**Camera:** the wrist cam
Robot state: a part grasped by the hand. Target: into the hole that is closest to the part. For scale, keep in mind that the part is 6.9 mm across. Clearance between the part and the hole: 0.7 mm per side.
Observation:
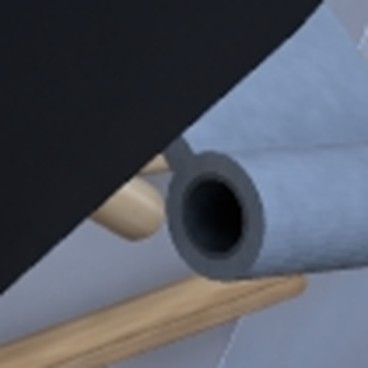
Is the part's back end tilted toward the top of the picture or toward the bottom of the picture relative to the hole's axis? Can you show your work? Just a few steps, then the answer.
Leading end at [142, 215]
10 mm back along its center line: [91, 185]
If it were straight, that would be at [77, 221]
The difference has a component of 34.2 px toward the top of the picture
At about 9.0 px/mm, that's 34.2 / 9.0 = 3.8 mm
Its back end leans asin(3.8 / 10) = 22° that way, so its leading end points toward the bottom of the picture
Answer: Up
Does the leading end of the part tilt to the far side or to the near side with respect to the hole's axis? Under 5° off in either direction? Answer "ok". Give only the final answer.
Far side
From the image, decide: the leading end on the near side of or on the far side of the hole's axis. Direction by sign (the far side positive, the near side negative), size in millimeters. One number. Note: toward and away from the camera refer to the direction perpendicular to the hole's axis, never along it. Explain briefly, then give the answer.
Leading end at [142, 215], hole at [214, 216]
Gap along the axis ≈ 4.2 mm
Pushed straight in, it lands at [169, 213]
Its miss has a component of 43.9 px to the far side
Scale that way ≈ 6.53 px/mm
Offset = 43.9 / 6.53 = 6.7 mm
Answer: +6.7
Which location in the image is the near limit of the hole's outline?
[242, 213]
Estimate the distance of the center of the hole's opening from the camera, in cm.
24.6 cm
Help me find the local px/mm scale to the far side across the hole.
6.7
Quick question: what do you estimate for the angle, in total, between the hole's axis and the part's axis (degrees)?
25
